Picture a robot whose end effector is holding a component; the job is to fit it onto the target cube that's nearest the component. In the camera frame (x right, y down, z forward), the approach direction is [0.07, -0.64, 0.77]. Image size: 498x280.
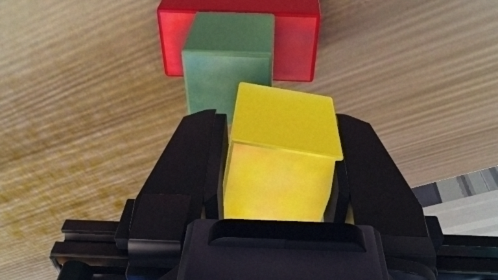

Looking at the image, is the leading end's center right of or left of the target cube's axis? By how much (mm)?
Right, 17.3 mm

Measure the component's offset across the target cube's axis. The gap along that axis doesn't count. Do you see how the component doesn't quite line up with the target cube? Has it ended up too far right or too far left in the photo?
It's ended up too far right.

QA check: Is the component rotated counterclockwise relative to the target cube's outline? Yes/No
No

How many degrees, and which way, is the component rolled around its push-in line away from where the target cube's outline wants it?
9° clockwise.

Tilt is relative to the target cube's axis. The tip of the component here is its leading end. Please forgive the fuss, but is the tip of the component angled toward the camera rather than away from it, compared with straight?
No

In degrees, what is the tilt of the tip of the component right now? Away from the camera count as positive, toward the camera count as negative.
+4°

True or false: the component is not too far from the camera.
False

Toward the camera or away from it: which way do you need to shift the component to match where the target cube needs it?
Toward

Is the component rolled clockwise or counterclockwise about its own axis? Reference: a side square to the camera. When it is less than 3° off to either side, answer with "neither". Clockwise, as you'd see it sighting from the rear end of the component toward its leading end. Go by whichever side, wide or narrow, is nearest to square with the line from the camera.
Clockwise

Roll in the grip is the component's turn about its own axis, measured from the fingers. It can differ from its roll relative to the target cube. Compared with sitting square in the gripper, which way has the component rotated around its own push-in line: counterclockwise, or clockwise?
It has rotated clockwise, by 9 degrees.

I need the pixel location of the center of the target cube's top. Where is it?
(227, 91)

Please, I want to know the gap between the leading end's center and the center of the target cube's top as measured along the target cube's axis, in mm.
9.9 mm

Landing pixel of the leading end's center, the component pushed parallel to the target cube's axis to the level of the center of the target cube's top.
(277, 109)
